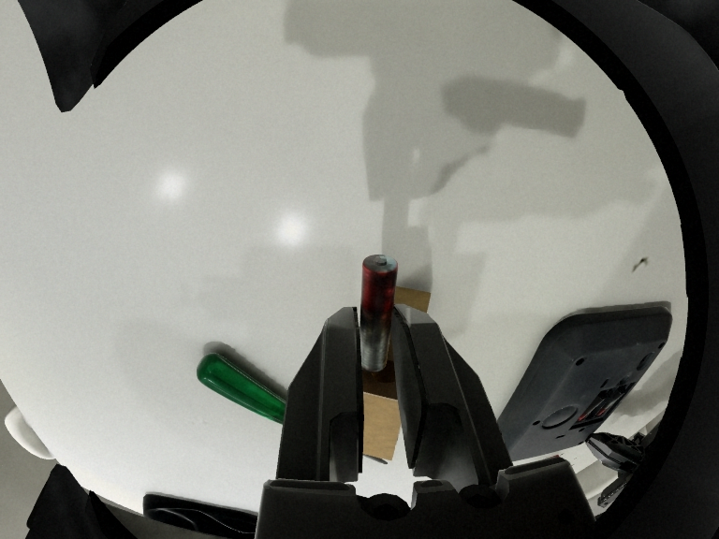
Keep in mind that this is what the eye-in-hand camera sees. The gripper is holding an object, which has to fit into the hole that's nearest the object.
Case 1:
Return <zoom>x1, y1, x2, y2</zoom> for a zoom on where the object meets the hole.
<zoom>310, 290, 440, 420</zoom>
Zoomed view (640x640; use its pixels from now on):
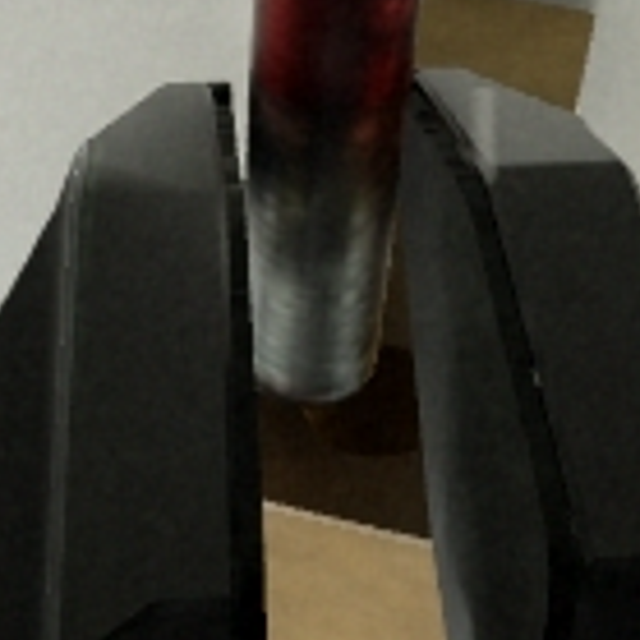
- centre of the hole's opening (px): (375, 399)
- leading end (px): (306, 360)
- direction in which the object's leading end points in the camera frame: [-0.03, 0.84, 0.55]
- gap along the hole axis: 1.3 mm
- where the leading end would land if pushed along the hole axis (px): (305, 372)
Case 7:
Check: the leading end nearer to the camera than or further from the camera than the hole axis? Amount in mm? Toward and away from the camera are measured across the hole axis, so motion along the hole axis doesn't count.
further, 2.0 mm
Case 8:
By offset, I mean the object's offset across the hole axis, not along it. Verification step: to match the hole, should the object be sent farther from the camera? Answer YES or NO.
NO
